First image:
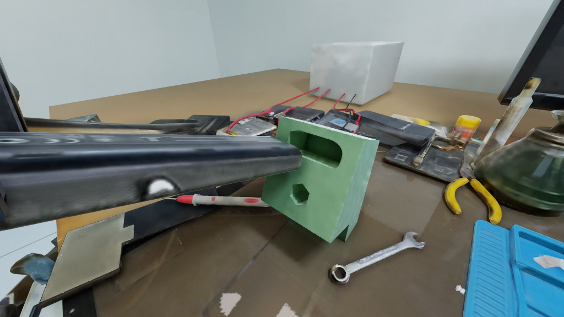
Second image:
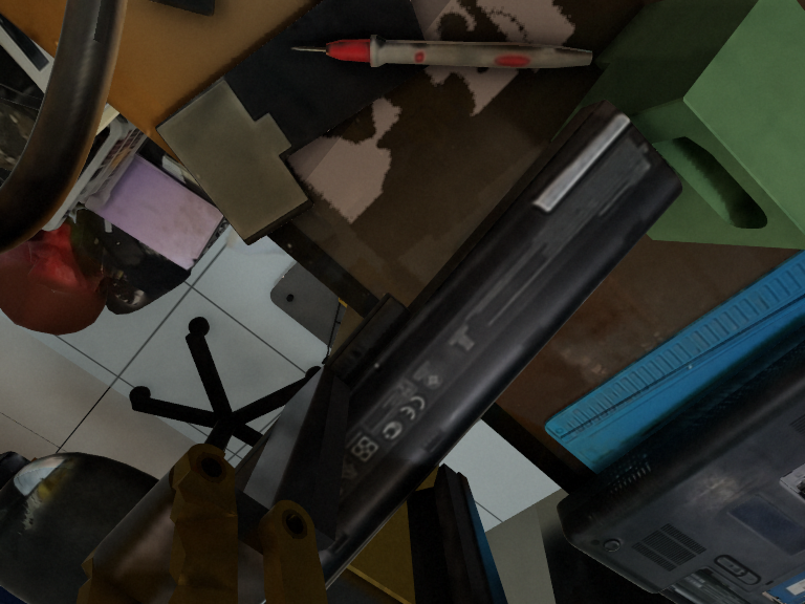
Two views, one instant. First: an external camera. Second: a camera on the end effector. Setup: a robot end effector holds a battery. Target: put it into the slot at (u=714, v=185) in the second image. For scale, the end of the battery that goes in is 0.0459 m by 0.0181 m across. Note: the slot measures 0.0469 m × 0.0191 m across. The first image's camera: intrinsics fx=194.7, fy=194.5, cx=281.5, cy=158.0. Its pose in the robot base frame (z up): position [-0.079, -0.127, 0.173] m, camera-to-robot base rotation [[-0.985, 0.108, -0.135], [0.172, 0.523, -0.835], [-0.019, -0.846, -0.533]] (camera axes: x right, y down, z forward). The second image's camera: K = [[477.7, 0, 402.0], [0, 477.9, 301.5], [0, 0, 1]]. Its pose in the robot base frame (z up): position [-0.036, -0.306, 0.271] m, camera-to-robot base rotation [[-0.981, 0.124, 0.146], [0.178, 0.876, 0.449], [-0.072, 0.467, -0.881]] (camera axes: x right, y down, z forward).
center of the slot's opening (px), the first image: [312, 147]
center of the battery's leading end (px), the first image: [280, 151]
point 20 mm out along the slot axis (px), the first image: [298, 147]
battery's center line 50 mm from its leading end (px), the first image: [228, 155]
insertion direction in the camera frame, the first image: [0.59, -0.05, 0.80]
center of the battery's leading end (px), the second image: [637, 148]
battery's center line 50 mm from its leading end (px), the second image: [541, 257]
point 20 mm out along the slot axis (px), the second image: [677, 232]
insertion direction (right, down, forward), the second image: [0.61, -0.79, -0.02]
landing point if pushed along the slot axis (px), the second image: [644, 140]
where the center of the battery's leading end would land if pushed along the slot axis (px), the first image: [282, 151]
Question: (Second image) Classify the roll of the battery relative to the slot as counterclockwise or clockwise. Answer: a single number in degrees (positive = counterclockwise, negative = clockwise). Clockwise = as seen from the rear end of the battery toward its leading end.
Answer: 0
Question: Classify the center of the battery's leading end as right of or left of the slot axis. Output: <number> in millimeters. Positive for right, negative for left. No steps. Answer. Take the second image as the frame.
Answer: -28
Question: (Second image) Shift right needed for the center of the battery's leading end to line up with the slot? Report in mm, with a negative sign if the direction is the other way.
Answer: 28
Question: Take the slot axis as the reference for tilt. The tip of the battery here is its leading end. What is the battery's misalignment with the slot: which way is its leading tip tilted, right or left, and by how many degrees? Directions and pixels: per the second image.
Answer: Right, 4 degrees
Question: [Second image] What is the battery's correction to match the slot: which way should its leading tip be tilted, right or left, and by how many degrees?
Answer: Left, 4 degrees
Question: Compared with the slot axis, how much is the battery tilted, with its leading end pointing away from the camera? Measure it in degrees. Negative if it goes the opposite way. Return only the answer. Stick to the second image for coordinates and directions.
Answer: -1
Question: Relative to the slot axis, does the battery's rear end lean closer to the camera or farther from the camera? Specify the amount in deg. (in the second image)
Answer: farther, 1°
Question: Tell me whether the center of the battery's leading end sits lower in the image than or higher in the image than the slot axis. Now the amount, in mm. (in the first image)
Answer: lower, 2 mm
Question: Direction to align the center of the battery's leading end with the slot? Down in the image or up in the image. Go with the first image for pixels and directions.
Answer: up
